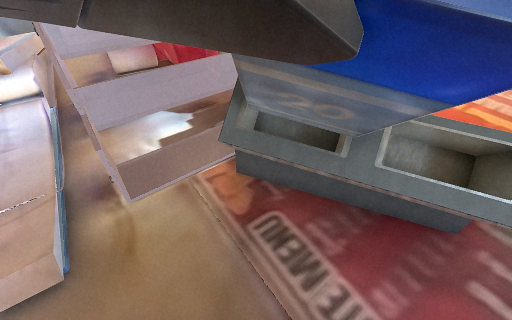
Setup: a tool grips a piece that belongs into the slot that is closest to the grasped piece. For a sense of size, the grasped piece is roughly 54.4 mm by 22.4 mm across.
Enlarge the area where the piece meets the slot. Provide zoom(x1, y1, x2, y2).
zoom(180, 0, 430, 250)
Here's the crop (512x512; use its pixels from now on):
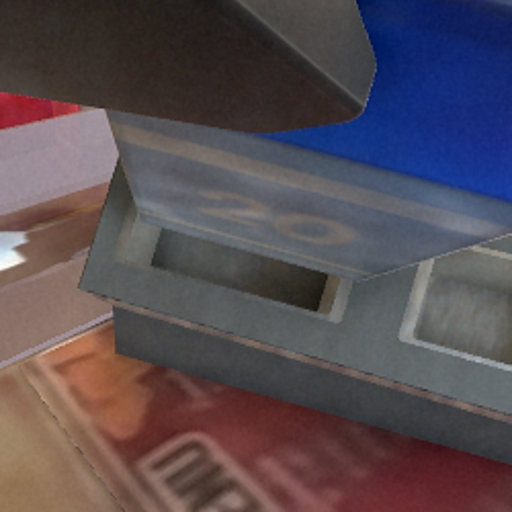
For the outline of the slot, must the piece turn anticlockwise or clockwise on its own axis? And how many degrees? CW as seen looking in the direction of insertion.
clockwise, 0.8°
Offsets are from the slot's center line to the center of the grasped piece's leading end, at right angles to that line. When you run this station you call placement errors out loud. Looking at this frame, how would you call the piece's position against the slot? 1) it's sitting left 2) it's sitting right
2
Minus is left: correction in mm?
-6 mm
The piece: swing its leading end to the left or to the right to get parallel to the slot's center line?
right
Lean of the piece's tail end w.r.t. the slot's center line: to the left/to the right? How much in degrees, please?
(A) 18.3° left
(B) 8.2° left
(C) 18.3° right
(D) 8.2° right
D
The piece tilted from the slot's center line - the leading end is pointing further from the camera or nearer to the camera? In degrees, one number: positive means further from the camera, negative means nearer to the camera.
3.5
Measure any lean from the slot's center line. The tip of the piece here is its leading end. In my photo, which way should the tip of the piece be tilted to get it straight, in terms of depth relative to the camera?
Toward the camera
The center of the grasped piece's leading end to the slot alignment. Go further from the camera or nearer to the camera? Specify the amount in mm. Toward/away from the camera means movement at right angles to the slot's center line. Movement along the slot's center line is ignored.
nearer, 5 mm
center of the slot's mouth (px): (235, 242)
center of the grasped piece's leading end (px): (261, 206)
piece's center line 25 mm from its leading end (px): (284, 169)
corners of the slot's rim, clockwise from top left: (149, 175), (357, 223), (329, 315), (123, 259)
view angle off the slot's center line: 14.8°
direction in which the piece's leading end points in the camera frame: [0.05, 0.02, 1.00]
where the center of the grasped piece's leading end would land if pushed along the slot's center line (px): (260, 221)
